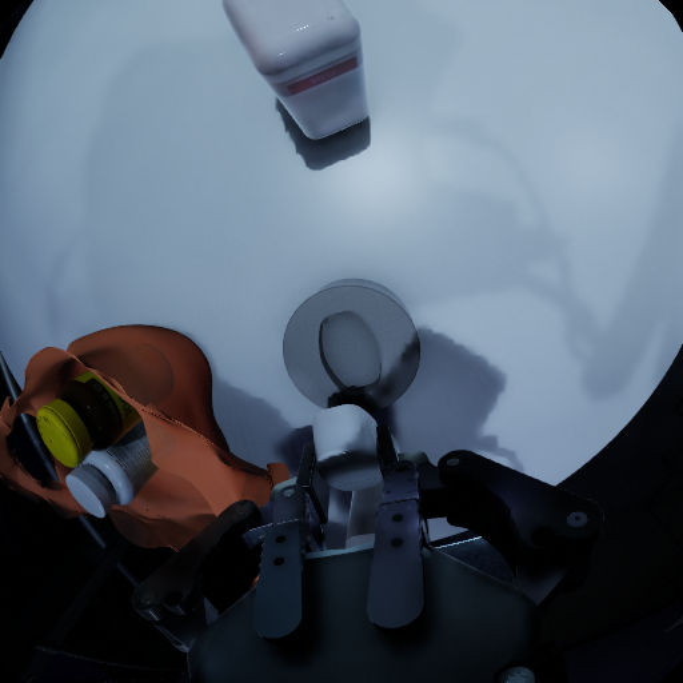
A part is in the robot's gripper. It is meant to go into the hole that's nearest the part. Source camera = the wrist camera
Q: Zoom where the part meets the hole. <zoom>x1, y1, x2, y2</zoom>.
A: <zoom>210, 230, 520, 540</zoom>
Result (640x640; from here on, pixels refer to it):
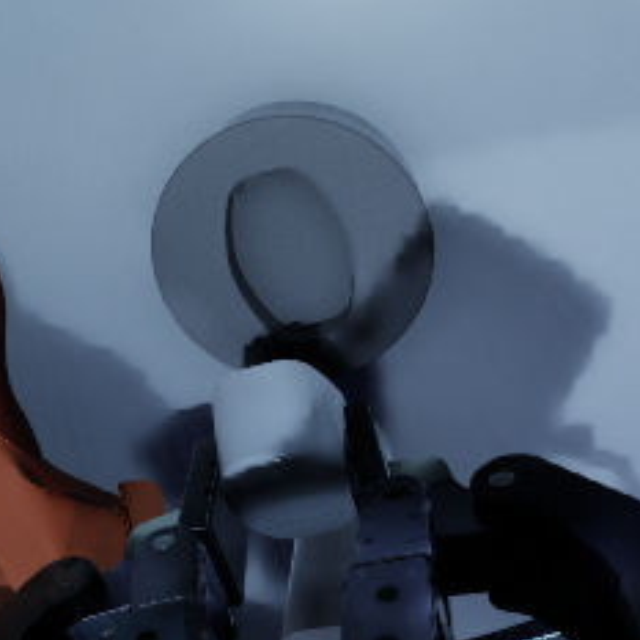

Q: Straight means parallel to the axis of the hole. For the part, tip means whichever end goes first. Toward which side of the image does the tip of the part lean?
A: Left

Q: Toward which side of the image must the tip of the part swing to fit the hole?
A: Right

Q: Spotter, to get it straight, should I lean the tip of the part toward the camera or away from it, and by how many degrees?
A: Away from the camera, 22.4°

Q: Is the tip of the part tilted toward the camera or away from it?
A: toward

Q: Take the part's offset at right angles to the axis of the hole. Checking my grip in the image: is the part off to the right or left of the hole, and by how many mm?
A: Right, 6 mm

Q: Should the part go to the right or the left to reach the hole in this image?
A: The left

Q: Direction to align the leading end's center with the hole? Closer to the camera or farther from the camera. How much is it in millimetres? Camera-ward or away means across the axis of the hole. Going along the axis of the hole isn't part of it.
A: closer, 27 mm
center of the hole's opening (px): (289, 258)
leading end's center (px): (282, 418)
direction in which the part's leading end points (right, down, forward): [-0.13, -0.67, 0.73]
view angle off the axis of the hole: 21.2°
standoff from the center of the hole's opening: 34 mm
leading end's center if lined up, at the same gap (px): (276, 313)
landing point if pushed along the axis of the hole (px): (293, 350)
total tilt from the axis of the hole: 27.8°
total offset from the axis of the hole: 27 mm
